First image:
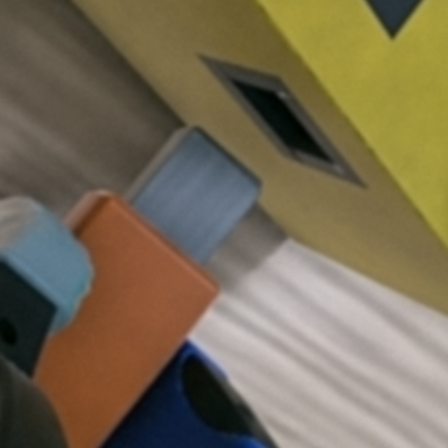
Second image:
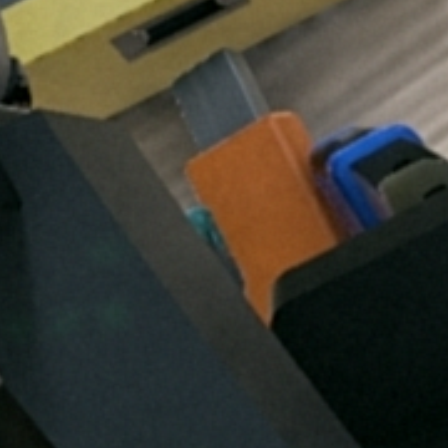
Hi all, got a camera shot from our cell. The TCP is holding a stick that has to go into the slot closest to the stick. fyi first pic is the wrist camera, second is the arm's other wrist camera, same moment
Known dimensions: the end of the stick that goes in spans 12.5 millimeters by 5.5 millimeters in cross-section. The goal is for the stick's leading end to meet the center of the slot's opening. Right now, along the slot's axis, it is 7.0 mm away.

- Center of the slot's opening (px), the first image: (281, 120)
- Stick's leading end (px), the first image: (225, 152)
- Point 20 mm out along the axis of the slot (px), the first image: (188, 243)
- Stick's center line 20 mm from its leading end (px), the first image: (129, 270)
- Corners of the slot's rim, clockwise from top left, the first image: (232, 80), (275, 93), (331, 161), (286, 145)
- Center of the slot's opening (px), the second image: (182, 20)
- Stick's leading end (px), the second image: (202, 63)
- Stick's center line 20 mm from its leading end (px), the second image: (253, 169)
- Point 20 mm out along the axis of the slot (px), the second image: (234, 125)
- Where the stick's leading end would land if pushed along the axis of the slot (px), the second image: (185, 28)
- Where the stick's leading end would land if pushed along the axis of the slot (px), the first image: (257, 111)

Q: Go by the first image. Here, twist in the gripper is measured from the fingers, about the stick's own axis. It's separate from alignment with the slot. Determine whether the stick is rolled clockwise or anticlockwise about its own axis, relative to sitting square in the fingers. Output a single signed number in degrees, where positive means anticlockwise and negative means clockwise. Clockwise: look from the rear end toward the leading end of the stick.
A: 14

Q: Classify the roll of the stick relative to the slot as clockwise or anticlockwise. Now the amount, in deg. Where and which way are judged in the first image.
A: 27 degrees anticlockwise

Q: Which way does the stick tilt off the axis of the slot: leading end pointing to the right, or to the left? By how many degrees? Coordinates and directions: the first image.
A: 2 degrees right

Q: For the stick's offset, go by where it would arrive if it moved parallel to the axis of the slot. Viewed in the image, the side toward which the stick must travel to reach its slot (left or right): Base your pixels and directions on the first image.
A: Right

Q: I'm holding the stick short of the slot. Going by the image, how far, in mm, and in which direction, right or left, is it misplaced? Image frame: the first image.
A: 3 mm, left

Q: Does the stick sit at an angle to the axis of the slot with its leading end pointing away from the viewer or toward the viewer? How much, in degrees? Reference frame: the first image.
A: 1 degree toward

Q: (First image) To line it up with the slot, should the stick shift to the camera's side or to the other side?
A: the camera's side

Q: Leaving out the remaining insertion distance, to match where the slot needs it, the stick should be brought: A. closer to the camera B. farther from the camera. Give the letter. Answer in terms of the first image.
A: A

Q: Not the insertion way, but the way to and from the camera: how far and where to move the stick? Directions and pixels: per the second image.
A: 4 mm closer to the camera

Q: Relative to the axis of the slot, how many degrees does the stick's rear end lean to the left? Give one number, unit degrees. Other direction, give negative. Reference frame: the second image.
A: 1
